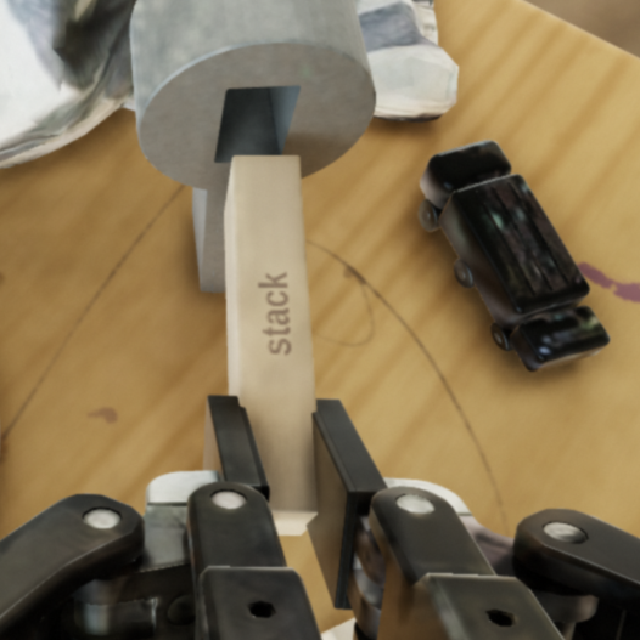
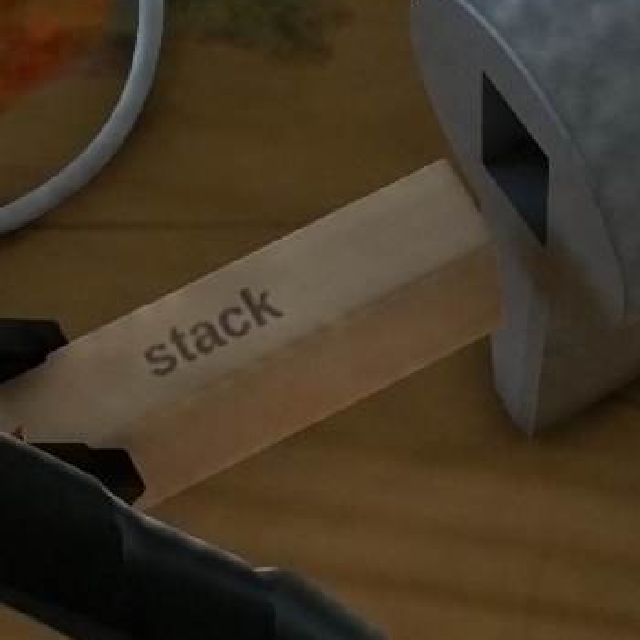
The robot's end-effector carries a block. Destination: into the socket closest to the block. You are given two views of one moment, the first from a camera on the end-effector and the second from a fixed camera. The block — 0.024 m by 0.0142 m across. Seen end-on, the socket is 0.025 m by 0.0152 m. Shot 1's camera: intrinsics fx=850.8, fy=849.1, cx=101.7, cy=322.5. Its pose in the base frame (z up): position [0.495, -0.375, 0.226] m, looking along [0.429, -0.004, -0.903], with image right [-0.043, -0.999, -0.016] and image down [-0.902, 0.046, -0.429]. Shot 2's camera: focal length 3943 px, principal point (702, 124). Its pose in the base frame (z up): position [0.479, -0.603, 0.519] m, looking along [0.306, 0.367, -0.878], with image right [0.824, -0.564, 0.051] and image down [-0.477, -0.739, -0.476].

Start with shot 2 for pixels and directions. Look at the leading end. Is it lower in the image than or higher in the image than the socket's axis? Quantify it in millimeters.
Lower, 7 mm

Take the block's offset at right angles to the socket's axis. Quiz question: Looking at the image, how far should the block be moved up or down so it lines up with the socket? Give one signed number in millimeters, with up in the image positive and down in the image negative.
+7 mm

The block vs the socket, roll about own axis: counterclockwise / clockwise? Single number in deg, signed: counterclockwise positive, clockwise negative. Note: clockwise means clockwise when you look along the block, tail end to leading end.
2

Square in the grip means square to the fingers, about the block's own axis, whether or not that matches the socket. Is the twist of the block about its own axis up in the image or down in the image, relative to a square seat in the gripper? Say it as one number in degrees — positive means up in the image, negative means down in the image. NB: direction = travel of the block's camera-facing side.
2

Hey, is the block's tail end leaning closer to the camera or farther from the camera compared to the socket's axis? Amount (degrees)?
Farther, 4°

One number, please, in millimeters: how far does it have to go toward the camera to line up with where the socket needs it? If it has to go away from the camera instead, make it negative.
+10 mm

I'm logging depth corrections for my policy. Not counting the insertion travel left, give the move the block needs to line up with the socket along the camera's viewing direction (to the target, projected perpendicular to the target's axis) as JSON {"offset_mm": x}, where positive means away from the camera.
{"offset_mm": -10}

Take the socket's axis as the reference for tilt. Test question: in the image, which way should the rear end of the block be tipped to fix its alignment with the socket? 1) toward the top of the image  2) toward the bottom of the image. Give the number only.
2

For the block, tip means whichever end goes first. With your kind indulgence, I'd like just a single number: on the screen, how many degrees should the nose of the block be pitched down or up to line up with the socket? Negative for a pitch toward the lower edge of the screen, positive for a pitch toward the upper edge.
+3°
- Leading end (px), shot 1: (259, 184)
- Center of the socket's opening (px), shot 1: (254, 126)
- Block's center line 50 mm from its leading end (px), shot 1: (269, 396)
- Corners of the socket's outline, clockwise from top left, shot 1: (226, 88), (301, 85), (280, 159), (213, 162)
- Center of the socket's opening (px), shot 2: (514, 161)
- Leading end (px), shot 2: (476, 241)
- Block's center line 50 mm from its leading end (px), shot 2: (125, 418)
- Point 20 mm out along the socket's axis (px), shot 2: (380, 237)
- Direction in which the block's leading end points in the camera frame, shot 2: [0.87, -0.44, 0.24]
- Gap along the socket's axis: 7 mm
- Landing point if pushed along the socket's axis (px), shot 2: (521, 216)
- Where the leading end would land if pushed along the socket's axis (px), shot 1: (255, 159)
